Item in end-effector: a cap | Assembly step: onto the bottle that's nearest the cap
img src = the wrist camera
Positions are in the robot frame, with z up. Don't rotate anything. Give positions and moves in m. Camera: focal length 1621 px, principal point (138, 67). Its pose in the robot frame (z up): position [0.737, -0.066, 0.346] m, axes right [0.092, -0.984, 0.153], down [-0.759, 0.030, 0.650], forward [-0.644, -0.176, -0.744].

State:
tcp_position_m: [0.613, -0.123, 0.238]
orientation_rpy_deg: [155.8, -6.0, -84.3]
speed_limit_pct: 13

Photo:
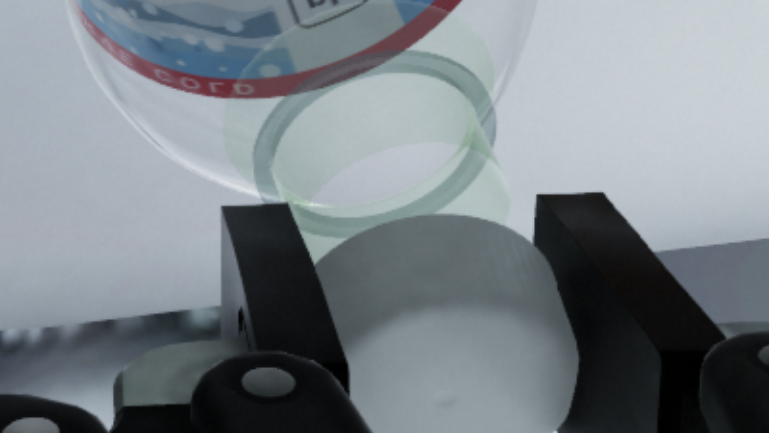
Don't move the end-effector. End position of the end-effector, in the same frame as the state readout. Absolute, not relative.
[0.613, -0.123, 0.238]
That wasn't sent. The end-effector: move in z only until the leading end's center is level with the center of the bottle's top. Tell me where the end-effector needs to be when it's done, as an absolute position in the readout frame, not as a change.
[0.613, -0.123, 0.213]
